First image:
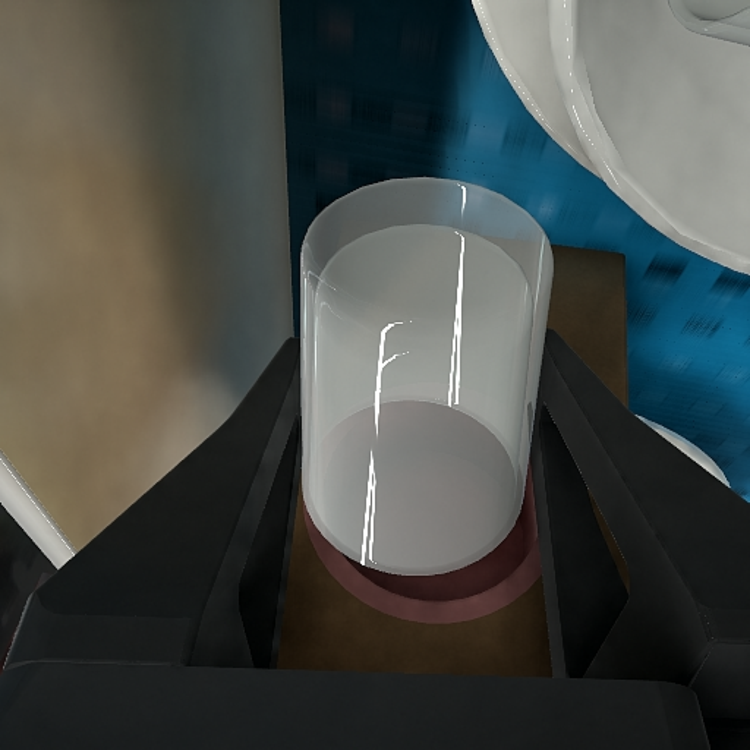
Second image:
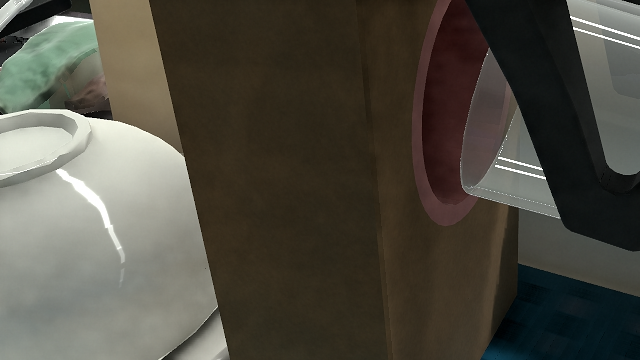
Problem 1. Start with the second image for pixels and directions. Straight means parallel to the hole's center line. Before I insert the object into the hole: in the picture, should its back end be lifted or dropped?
Lifted

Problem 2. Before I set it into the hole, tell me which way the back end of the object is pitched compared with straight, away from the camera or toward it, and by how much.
Away from the camera by 5°

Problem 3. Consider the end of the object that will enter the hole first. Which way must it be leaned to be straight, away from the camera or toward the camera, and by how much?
Away from the camera, 5°

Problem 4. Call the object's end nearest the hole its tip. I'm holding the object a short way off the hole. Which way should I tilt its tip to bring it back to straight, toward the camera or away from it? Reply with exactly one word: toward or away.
away

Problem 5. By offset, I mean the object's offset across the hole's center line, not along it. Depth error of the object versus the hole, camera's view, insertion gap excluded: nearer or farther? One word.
farther

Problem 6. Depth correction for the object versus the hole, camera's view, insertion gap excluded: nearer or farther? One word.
nearer

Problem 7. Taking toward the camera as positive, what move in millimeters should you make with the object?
4 mm

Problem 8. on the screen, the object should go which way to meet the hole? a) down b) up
a
